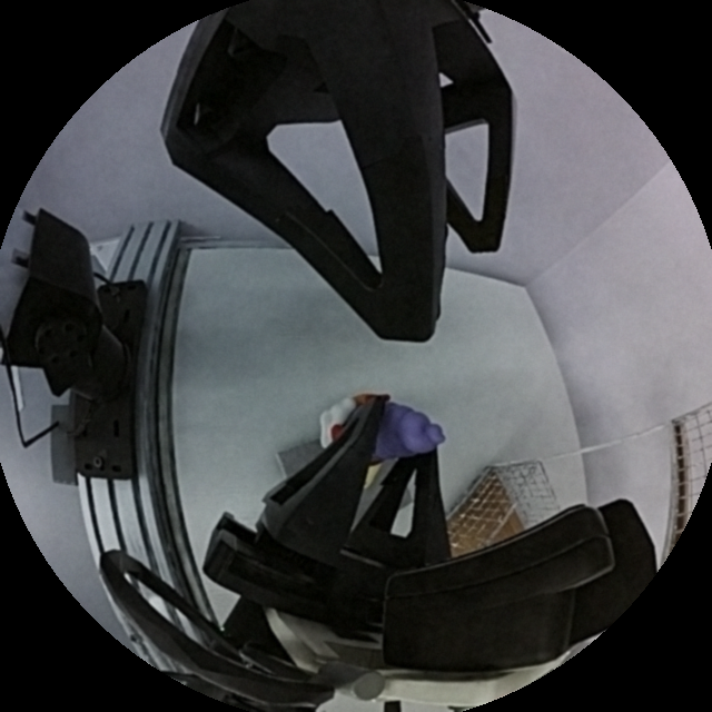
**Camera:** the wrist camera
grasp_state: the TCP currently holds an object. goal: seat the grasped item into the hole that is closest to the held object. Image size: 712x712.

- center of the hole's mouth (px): (355,462)
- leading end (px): (344,429)
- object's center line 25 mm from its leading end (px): (355,429)
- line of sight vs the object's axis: 18°
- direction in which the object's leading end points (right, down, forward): [-0.35, 0.26, 0.90]
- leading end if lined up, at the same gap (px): (367,462)
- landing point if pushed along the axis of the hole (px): (335,432)

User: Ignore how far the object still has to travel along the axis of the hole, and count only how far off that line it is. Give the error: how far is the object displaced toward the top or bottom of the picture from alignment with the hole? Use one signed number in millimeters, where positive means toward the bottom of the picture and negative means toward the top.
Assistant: -30.1 mm

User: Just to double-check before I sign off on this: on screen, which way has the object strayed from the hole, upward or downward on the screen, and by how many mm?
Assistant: Upward, 30.1 mm

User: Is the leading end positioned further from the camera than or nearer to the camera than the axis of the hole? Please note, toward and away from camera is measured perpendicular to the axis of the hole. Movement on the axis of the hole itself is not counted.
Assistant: nearer

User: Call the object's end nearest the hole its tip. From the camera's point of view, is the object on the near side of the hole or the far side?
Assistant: The near side.

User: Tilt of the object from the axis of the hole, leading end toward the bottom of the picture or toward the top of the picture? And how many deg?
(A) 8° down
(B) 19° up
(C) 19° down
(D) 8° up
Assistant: D
